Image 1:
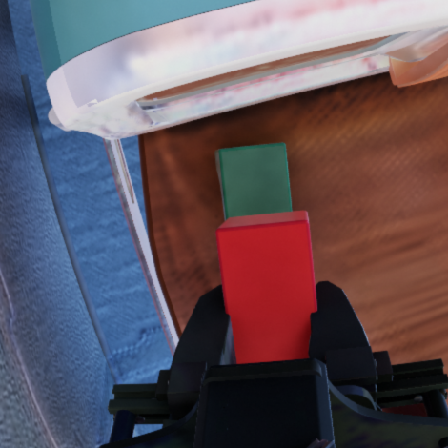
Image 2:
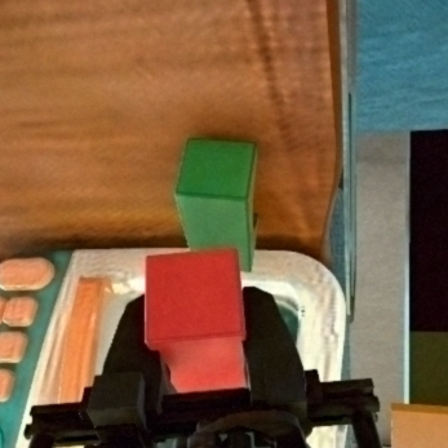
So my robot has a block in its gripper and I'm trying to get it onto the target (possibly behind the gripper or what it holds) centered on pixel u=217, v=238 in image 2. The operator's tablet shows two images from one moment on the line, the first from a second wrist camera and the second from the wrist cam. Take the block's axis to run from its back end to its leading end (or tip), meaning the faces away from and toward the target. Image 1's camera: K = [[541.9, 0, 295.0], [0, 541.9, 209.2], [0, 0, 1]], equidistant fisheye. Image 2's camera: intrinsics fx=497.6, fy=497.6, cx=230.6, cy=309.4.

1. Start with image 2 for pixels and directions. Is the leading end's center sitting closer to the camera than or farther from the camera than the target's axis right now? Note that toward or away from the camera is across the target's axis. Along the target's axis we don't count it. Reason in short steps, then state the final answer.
Leading end at x=201, y=291, target at x=217, y=238
Gap along the axis ≈ 38.5 mm
Pushed straight on, it lands at x=217, y=205
Its miss has a component of 32.6 px closer to the camera
Scale that way ≈ 1.29 px/mm
Offset = 32.6 / 1.29 = 25.3 mm
Answer: closer

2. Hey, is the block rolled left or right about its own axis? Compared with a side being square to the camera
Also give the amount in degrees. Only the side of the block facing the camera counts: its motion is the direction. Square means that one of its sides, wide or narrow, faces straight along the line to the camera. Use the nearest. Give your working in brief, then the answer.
Across its leading end, its midline runs from x=162, y=294 to x=241, y=287
Square to the camera, that would run from x=161, y=293 to x=241, y=289
So it's rolled about 5° left
Answer: 5° left

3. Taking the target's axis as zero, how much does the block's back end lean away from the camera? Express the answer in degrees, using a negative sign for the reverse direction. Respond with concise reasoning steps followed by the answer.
If it were straight, the block would be seen about 66° from end-on
It's seen about 64° from end-on
Its back end leans 66 - 64 = 2° closer to the camera, so its leading end points farther from the camera
Answer: -2
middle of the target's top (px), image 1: x=259, y=214
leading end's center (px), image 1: x=275, y=292
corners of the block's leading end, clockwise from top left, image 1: x=226, y=217, x=307, y=209, x=321, y=363, x=245, y=369
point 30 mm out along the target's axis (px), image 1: x=271, y=222
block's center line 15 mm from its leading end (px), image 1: x=273, y=303
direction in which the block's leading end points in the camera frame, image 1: [0.00, -0.11, 0.99]
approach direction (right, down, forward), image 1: [-0.21, -0.09, 0.97]
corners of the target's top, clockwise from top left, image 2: x=172, y=193, x=248, y=199, x=252, y=273, x=193, y=267
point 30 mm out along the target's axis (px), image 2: x=206, y=298
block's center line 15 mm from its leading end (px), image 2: x=203, y=328
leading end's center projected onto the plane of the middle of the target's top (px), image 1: x=260, y=272
